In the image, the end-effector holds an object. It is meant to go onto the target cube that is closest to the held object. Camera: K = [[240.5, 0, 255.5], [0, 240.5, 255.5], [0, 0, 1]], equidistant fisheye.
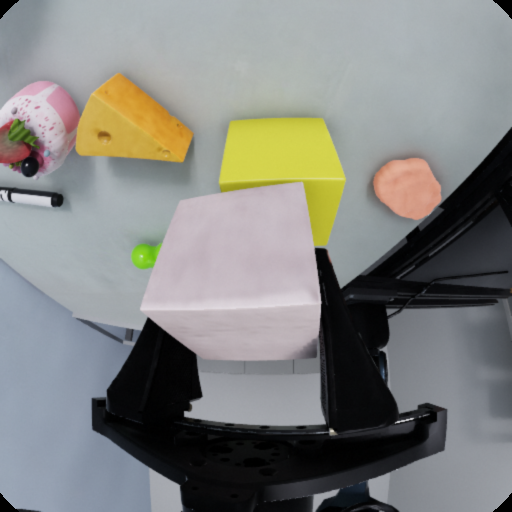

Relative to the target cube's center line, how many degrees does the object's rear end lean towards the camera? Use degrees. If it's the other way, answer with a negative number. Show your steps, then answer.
If it were straight, the object would be seen about 55° from end-on
It's seen about 46° from end-on
Its rear end leans 55 - 46 = 9° closer to the camera, so its leading end points farther from the camera
Answer: 9

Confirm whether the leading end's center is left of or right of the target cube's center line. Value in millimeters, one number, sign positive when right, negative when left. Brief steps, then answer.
Leading end at (251, 234), target cube at (282, 219)
Gap along the axis ≈ 7.7 mm
Pushed straight on, it lands at (251, 222)
Its miss has a component of 31.1 px left
Scale that way ≈ 1.82 px/mm
Offset = 31.1 / 1.82 = 17.1 mm
Answer: -17.1

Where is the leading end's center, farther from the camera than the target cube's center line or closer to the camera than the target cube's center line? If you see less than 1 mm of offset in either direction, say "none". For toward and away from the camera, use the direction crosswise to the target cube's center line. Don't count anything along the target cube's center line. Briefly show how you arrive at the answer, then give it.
Leading end at (251, 234), target cube at (282, 219)
Gap along the axis ≈ 7.7 mm
Pushed straight on, it lands at (251, 222)
Its miss has a component of 3.0 px farther from the camera
Scale that way ≈ 1.11 px/mm
Offset = 3.0 / 1.11 = 2.7 mm
Answer: farther

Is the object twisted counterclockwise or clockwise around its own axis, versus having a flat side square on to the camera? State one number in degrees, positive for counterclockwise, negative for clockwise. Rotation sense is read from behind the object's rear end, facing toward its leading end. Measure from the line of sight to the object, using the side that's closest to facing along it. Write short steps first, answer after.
Across its leading end, its midline runs from (200, 240) to (306, 228)
Square to the camera, that would run from (197, 230) to (305, 238)
So it's rolled about 16° counterclockwise
Answer: 16

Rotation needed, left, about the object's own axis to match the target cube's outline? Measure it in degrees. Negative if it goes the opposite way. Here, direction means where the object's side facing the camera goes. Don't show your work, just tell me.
-7

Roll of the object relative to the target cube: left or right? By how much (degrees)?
left, 7 deg

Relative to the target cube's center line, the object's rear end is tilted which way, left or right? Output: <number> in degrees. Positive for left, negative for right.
1

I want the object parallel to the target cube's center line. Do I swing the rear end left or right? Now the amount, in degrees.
right, 1 deg

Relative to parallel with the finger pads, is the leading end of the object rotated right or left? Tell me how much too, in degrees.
0 deg

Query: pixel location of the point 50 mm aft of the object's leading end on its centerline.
(244, 320)

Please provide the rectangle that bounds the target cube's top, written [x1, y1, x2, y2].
[217, 179, 347, 249]

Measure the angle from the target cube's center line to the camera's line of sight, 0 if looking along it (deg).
52 deg

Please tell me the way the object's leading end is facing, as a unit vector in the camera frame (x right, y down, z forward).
[0.04, -0.77, 0.63]

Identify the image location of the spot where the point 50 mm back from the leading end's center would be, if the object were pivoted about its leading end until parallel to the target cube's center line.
(248, 327)

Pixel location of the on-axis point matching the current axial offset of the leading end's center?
(283, 230)

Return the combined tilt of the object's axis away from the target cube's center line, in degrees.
10 deg
